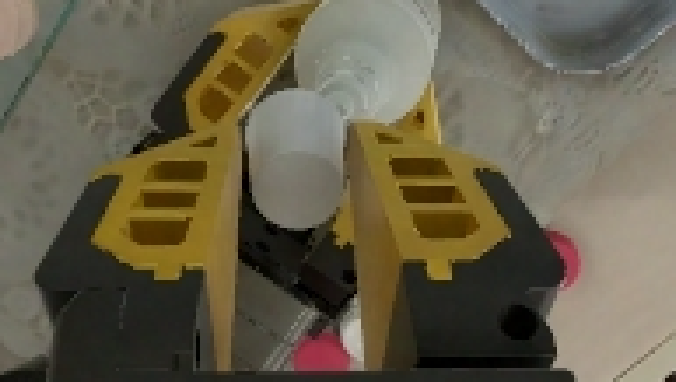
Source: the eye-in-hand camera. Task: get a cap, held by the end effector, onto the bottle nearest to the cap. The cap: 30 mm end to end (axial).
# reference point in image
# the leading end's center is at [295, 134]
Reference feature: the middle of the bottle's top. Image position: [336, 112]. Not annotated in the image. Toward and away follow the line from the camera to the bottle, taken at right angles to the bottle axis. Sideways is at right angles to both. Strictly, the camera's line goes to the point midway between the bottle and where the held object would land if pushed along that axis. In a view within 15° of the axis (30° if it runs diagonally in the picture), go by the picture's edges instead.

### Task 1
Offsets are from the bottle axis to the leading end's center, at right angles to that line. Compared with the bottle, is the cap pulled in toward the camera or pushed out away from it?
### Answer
Pushed out

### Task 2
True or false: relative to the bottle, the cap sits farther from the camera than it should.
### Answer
True

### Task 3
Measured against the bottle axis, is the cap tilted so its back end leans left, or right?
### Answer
right

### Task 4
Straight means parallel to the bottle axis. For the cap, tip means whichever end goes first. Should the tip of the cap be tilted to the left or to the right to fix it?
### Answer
The tip should be tilted to the right.
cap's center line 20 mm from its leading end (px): [297, 170]
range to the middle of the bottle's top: 21.3 cm
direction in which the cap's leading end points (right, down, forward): [-0.03, -0.48, 0.88]

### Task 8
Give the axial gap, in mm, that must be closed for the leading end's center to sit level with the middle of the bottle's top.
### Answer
Hard to tell at this size: about 6 to 28 mm. A closer look would help.
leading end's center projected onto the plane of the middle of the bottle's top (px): [305, 116]
